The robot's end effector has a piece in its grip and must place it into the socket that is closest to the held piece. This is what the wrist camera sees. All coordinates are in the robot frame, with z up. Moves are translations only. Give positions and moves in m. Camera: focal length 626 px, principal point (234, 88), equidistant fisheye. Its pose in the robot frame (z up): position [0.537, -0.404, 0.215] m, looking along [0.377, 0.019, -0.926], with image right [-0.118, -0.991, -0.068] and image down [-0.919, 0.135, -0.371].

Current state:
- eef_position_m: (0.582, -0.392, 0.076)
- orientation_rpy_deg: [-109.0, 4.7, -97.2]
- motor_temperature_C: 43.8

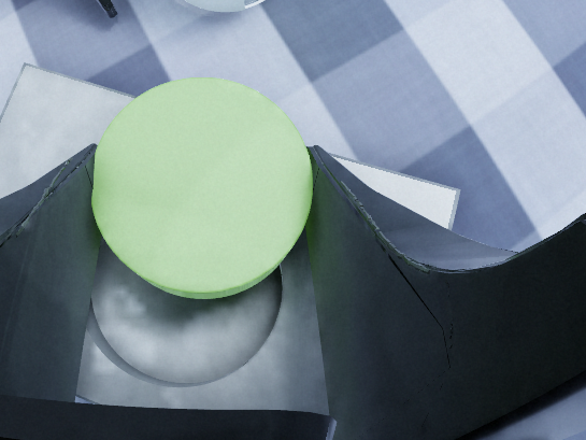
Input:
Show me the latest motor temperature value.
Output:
43.8 C

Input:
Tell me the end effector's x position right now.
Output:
0.582

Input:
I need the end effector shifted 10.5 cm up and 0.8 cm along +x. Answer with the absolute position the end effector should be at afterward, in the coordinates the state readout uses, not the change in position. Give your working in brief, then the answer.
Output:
Now at (0.582, -0.392, 0.076)
Move by (0.008, 0.000, 0.105)
x: 0.582 + 0.008 = 0.590
y: -0.392 + 0.000 = -0.392
z: 0.076 + 0.105 = 0.181
Answer: (0.590, -0.392, 0.181)
